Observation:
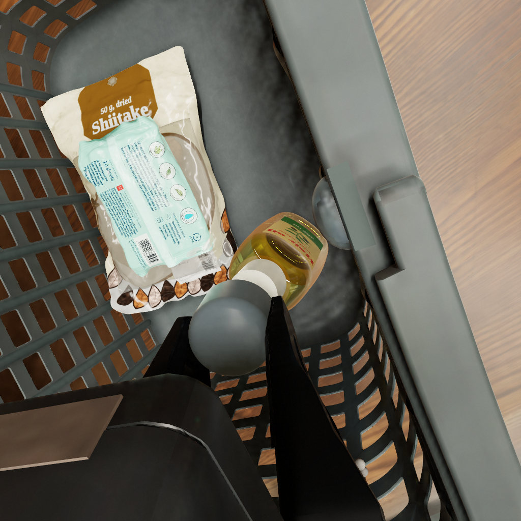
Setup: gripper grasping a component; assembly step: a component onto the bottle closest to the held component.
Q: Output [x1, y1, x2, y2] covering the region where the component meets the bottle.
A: [170, 230, 320, 380]
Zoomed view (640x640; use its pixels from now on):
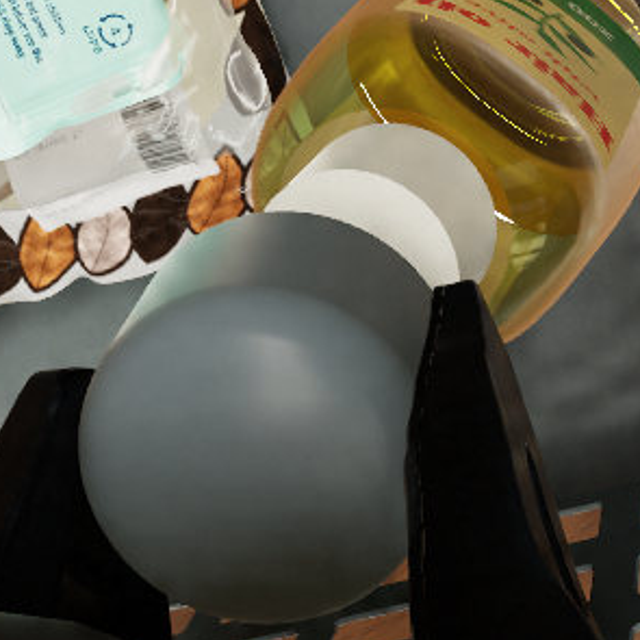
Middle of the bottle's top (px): (348, 278)
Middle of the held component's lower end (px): (292, 366)
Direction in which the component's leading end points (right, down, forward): [0.11, -0.27, 0.96]
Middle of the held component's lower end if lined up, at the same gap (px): (259, 385)
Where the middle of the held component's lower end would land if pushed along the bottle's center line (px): (377, 262)
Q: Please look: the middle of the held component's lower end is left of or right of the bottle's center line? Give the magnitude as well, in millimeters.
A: Right, 3.7 mm
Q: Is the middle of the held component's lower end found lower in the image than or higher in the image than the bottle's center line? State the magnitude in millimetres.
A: Higher, 2.5 mm
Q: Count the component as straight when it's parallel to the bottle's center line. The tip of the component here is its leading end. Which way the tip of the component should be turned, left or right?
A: It should be turned to the right.
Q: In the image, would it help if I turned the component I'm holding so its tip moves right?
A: Yes
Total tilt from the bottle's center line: 9 degrees
